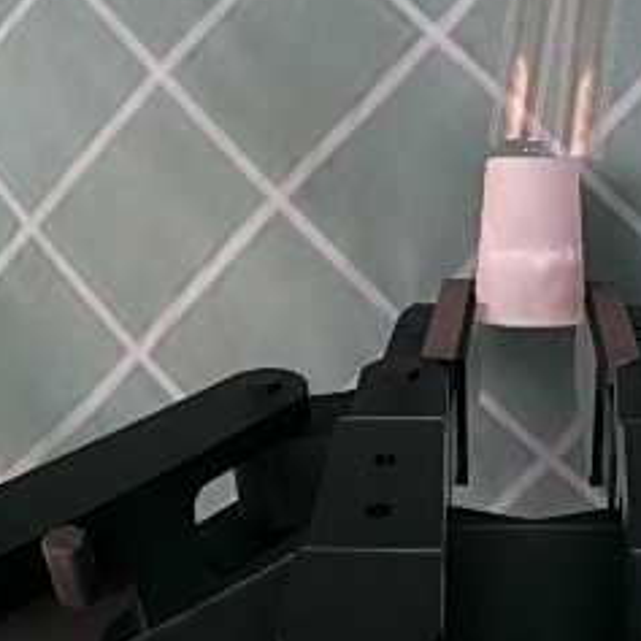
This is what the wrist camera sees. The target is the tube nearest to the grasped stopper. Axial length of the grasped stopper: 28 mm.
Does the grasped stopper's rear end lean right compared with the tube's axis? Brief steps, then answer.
Leading end at (532, 159)
20 mm back along its center line: (530, 274)
If it were straight, that would be at (516, 273)
The difference has a component of 14.0 px right
At about 5.78 px/mm, that's 14.0 / 5.78 = 2.4 mm
Its rear end leans asin(2.4 / 20) = 7° that way, so its leading end points left
So: Yes

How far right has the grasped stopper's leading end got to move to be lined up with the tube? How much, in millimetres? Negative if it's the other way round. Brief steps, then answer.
Leading end at (532, 159), tube at (544, 150)
Gap along the axis ≈ 1.8 mm
Pushed straight in, it lands at (533, 148)
Its miss has a component of 11.0 px left
Scale that way ≈ 5.75 px/mm
Offset = 11.0 / 5.75 = 1.9 mm
So: 1.9

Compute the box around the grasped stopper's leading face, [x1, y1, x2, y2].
[486, 156, 578, 161]

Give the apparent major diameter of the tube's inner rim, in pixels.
104 px

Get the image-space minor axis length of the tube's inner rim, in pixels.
9 px

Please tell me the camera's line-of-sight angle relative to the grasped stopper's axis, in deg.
87°

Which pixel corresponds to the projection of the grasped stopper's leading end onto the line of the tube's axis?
(543, 160)
